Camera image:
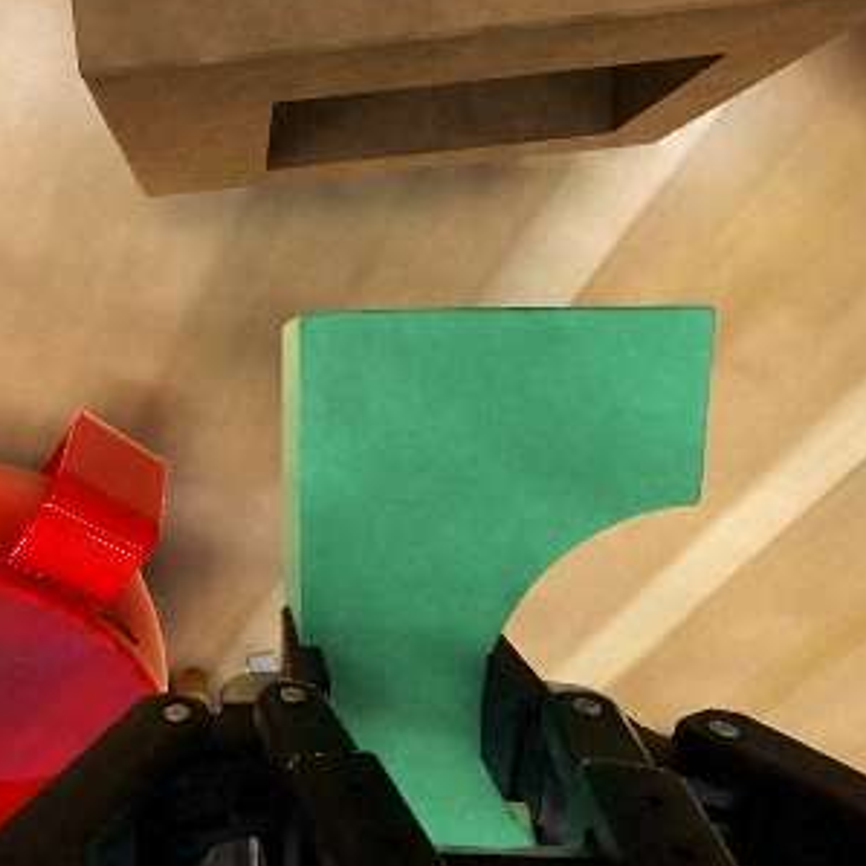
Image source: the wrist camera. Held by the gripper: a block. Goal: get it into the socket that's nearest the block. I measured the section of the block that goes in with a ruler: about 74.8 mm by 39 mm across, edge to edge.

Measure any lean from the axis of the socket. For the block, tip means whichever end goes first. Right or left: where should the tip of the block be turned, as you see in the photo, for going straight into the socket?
left
